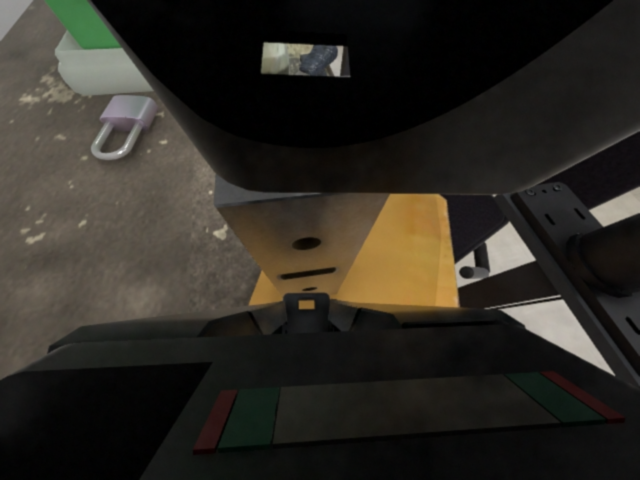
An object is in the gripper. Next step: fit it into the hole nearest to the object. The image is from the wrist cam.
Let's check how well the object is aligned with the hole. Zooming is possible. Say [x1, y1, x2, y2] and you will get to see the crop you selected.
[220, 240, 350, 370]
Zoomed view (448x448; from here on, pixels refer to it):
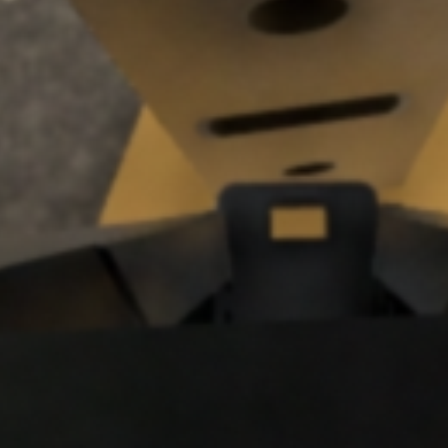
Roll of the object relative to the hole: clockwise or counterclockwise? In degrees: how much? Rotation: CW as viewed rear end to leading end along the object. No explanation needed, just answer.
10° clockwise
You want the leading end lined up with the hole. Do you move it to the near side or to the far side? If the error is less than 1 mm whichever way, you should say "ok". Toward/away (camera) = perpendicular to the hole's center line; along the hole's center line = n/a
far side
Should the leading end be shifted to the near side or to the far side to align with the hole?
far side
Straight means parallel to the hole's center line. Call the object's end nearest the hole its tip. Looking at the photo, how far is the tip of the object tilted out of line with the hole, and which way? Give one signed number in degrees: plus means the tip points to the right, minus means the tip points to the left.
6°
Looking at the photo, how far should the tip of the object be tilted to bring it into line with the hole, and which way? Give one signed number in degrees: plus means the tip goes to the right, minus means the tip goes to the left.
-6°
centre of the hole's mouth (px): (305,116)
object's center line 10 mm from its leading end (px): (299,251)
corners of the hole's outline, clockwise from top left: (202,120), (403,92), (396,112), (213,138)
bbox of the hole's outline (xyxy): [202, 92, 403, 138]
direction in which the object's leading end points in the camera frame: [-0.04, -0.92, 0.38]
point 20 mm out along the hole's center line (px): (321,238)
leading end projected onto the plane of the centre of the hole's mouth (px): (288,104)
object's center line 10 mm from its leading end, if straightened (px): (306,250)
